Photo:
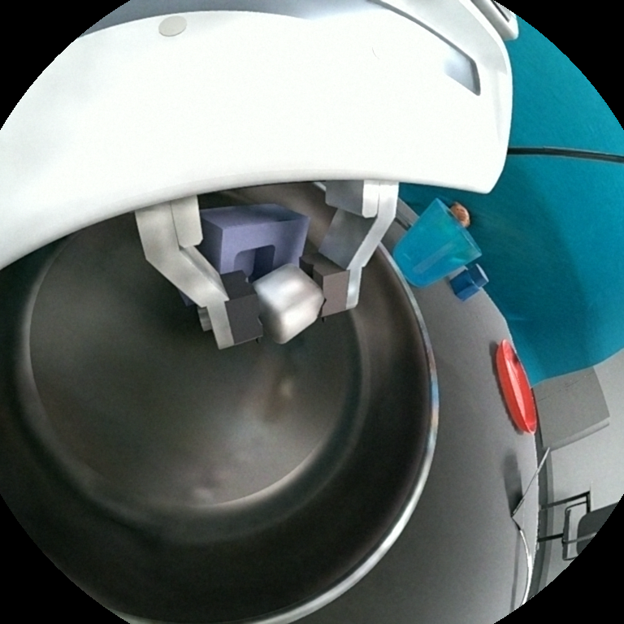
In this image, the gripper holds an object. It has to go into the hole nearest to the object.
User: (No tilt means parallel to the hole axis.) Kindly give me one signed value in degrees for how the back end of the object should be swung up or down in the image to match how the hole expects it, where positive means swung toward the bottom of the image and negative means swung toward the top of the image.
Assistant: -11°
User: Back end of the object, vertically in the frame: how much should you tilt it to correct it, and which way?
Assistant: 11°, up
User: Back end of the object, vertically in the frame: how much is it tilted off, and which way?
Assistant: 11°, down
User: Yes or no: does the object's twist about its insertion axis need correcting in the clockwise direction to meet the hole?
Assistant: Yes
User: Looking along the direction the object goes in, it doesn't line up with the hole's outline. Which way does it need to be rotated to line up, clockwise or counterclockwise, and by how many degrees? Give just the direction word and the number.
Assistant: clockwise 17
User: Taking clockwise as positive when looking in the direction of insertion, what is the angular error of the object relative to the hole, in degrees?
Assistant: -17°
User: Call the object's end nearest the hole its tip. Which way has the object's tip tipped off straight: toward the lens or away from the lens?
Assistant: Toward the lens, by 7°.
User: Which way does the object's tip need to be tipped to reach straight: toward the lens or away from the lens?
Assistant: Away from the lens, by 7°.
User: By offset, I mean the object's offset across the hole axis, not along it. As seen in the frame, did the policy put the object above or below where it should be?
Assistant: Below
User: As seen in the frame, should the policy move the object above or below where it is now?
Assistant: Above
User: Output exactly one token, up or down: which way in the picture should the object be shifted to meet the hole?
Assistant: up
